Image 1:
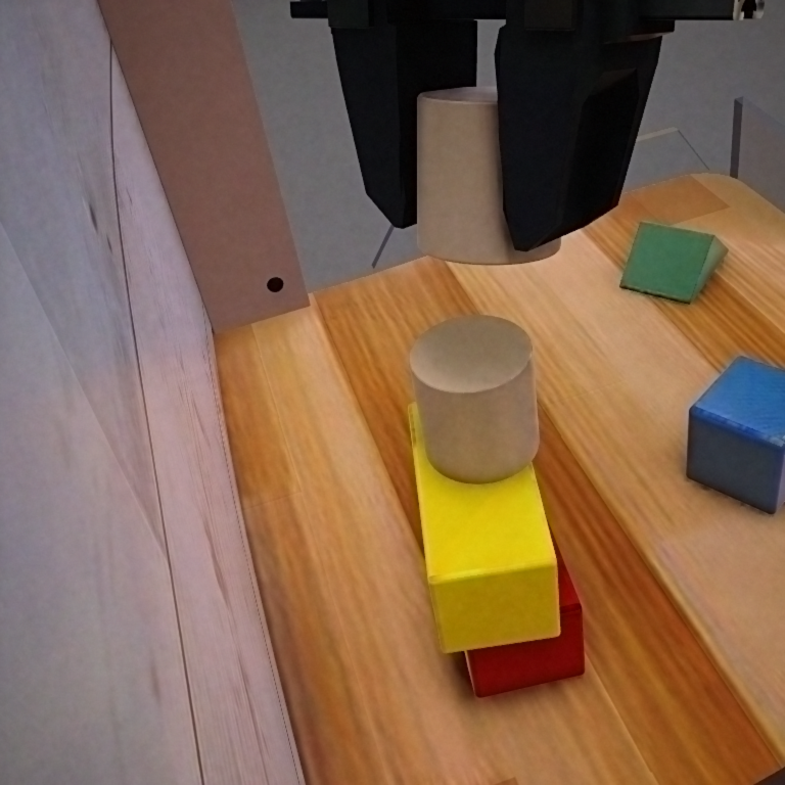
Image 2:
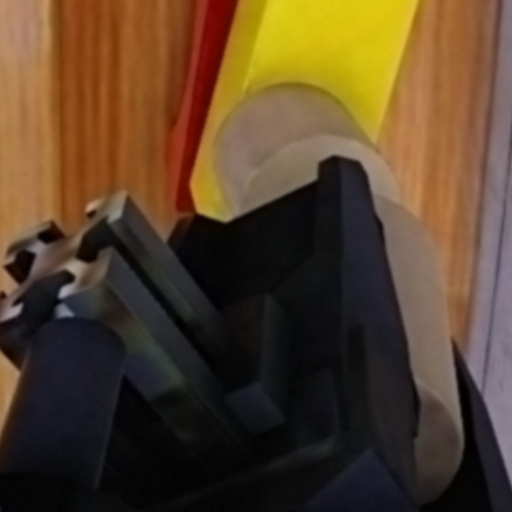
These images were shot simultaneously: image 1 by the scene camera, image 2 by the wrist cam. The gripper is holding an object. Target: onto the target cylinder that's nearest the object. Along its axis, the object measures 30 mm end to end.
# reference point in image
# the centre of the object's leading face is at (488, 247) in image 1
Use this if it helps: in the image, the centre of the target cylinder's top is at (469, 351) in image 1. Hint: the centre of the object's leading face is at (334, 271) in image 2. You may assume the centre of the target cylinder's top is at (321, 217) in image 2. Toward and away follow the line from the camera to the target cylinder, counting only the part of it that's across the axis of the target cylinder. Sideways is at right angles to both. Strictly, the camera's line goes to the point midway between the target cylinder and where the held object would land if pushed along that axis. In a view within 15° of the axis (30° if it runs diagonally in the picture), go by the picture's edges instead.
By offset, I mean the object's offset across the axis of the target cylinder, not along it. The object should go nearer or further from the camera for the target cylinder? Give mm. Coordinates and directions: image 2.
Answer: Further, 7.4 mm.
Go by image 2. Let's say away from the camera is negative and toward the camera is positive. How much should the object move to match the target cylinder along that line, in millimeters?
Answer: -7.4 mm
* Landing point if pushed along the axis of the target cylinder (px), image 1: (500, 358)
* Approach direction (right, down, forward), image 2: [-0.31, -0.26, 0.91]
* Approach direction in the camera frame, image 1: [0.16, 0.75, 0.64]
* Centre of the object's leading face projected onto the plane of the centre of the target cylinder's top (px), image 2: (291, 186)
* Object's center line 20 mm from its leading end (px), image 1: (491, 147)
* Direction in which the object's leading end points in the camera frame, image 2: [-0.07, -0.49, 0.87]
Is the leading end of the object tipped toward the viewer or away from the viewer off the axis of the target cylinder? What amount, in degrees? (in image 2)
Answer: 7 deg toward
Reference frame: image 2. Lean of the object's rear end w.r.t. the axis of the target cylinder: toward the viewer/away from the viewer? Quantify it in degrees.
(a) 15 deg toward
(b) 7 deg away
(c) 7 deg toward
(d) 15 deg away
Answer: b
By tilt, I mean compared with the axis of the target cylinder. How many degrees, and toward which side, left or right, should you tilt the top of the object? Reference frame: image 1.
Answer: 8 degrees, left
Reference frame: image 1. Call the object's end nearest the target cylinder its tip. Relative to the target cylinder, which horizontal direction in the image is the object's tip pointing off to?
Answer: Left
